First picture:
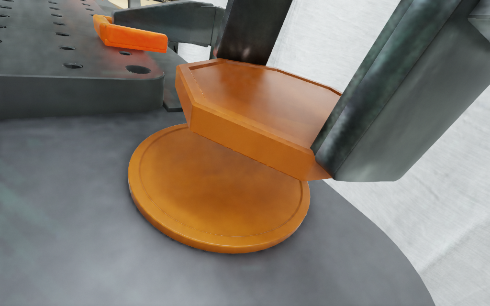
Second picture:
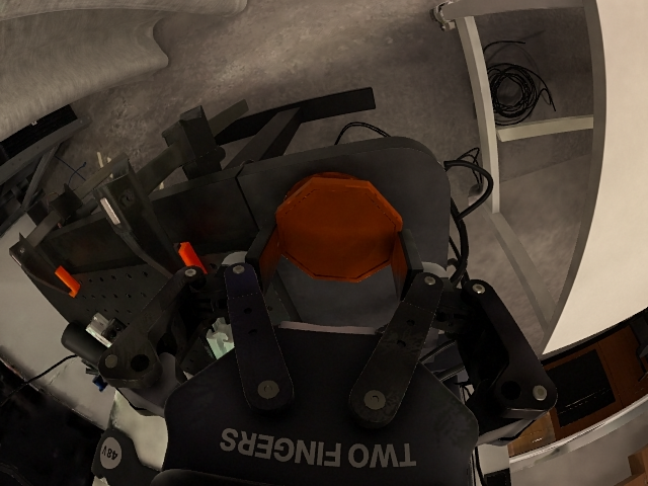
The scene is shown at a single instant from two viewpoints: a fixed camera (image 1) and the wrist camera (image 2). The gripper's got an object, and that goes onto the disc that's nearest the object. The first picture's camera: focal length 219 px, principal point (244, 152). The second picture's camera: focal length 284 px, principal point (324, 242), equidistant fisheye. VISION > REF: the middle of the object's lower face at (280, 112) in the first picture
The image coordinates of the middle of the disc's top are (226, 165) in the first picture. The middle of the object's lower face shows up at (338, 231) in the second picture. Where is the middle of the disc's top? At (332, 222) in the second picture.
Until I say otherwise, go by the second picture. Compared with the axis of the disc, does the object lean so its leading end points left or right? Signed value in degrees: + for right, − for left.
+0.9
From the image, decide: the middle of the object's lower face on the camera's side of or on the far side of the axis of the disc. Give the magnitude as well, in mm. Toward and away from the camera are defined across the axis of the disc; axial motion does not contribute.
camera's side, 12.0 mm
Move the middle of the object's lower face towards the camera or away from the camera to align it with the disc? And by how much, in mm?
away, 12.0 mm
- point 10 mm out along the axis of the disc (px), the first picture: (232, 143)
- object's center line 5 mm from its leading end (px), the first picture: (285, 98)
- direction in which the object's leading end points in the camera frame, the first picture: [-0.24, 0.81, 0.54]
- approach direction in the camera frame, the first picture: [-0.24, 0.80, 0.55]
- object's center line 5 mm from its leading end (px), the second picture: (337, 237)
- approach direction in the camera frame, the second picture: [0.08, -0.63, 0.77]
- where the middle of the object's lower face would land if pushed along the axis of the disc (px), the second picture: (339, 206)
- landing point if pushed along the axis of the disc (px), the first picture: (258, 171)
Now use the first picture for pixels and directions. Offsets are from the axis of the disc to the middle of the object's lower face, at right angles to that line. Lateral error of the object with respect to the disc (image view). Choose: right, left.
Right
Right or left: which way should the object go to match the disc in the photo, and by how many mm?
Left, 12.4 mm
